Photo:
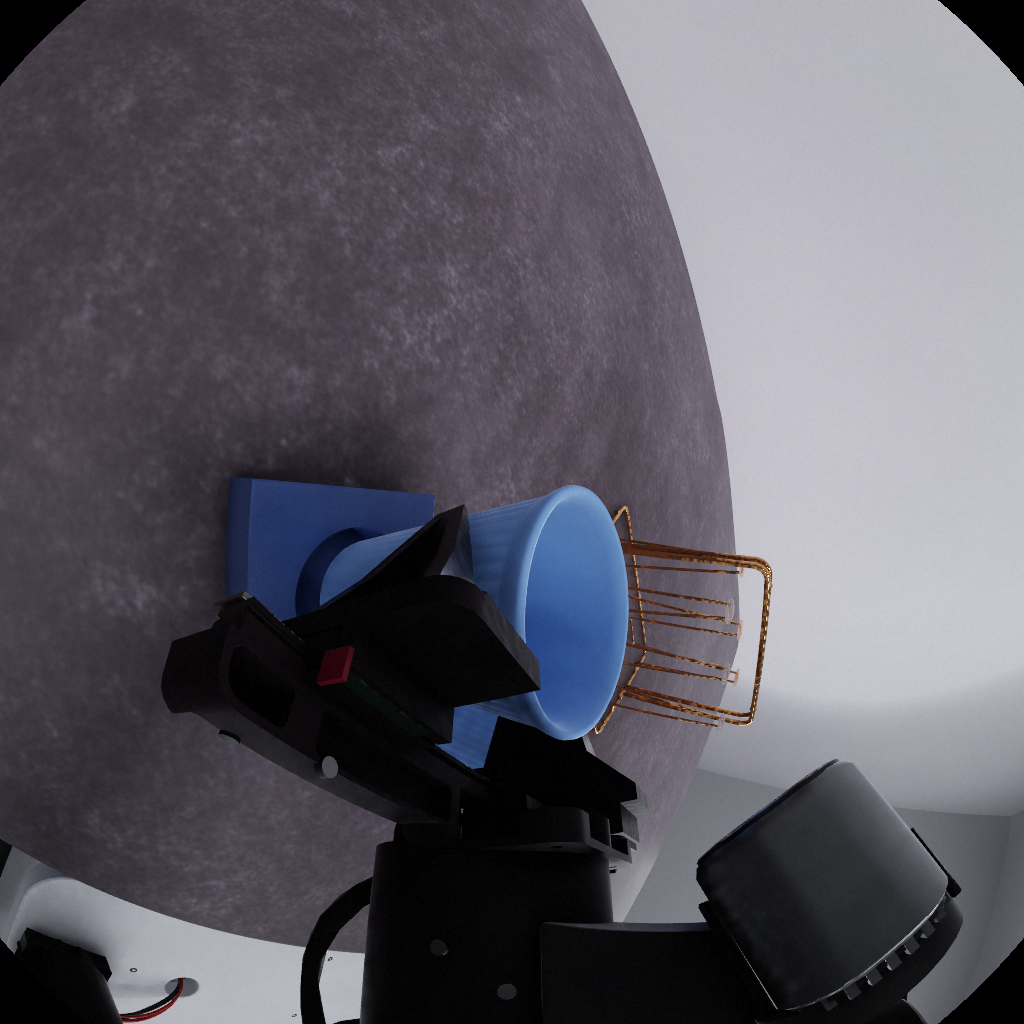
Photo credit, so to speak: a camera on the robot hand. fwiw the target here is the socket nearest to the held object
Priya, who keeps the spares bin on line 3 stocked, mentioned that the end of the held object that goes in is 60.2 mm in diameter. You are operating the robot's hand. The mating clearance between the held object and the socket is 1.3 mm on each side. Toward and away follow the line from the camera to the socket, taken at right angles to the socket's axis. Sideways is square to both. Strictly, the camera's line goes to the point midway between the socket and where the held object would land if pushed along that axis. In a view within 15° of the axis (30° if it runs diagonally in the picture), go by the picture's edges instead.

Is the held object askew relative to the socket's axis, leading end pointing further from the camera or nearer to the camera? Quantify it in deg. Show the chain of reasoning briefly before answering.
Leading end at (368, 601)
50 mm back along its center line: (453, 607)
If it were straight, that would be at (445, 630)
The difference has a component of 1.8 px further from the camera
At about 1.84 px/mm, that's 1.8 / 1.84 = 1.0 mm
Its back end leans asin(1.0 / 50) = 1° that way, so its leading end points nearer to the camera
Final answer: nearer, 1°
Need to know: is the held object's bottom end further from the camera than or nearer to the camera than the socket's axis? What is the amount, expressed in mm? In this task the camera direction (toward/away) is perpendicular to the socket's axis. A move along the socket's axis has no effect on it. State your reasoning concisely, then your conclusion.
Leading end at (368, 601), socket at (357, 596)
Gap along the axis ≈ 6.1 mm
Pushed straight in, it lands at (361, 598)
Its miss has a component of 5.0 px further from the camera
Scale that way ≈ 1.78 px/mm
Offset = 5.0 / 1.78 = 2.8 mm
Final answer: further, 2.8 mm
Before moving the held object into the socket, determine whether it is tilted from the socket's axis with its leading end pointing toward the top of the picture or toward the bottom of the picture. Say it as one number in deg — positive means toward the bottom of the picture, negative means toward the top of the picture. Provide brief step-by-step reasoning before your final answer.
Leading end at (368, 601)
50 mm back along its center line: (453, 607)
If it were straight, that would be at (445, 630)
The difference has a component of 23.8 px toward the top of the picture
At about 2.67 px/mm, that's 23.8 / 2.67 = 8.9 mm
Its back end leans asin(8.9 / 50) = 10° that way, so its leading end points toward the bottom of the picture
Final answer: +10
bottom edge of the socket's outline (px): (334, 660)
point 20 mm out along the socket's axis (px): (382, 606)
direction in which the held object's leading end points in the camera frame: [-0.84, 0.08, 0.54]
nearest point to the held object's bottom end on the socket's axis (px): (364, 599)
